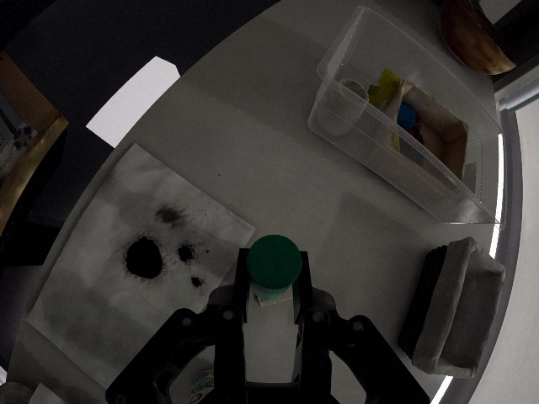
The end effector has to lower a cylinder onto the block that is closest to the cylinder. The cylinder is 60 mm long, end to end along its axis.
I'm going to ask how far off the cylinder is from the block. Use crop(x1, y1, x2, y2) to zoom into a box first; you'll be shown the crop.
crop(230, 200, 360, 330)
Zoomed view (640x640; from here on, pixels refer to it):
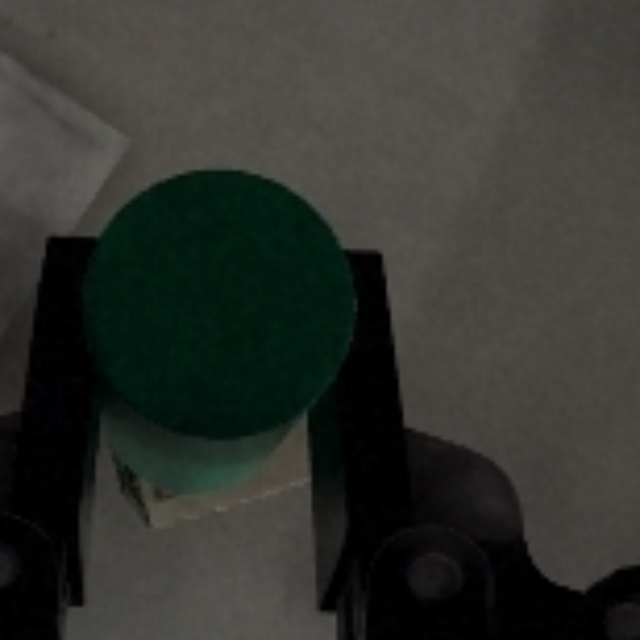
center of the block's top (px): [219, 416]
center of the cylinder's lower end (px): [193, 399]
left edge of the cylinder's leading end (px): [96, 402]
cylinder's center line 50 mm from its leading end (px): [215, 329]
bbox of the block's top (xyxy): [100, 298, 332, 532]
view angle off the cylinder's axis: 9 degrees
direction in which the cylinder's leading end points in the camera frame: [-0.05, 0.46, 0.89]
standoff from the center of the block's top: 5 mm
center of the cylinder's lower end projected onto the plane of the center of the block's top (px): [186, 395]
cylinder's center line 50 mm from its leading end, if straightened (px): [287, 449]

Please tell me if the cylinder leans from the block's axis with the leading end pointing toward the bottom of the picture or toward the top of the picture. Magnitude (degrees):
down, 16 degrees

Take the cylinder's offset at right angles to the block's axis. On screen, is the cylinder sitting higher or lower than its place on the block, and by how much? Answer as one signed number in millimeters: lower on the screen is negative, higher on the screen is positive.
+3 mm

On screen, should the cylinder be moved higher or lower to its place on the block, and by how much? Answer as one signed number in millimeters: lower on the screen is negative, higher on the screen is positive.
-3 mm

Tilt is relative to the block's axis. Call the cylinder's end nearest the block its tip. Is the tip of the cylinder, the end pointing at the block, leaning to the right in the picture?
Yes

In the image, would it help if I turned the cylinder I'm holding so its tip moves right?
No
